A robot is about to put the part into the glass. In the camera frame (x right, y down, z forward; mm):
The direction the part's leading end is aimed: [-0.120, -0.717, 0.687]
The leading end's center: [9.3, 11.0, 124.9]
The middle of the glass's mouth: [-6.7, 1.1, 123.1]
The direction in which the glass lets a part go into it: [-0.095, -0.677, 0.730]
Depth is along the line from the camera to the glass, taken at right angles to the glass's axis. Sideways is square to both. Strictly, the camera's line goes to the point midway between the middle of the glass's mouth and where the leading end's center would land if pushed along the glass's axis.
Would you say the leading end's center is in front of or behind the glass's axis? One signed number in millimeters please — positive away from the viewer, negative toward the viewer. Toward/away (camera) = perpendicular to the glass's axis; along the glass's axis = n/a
10.1
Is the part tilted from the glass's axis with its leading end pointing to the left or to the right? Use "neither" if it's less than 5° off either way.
neither
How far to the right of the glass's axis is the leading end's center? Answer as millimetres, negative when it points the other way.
14.4
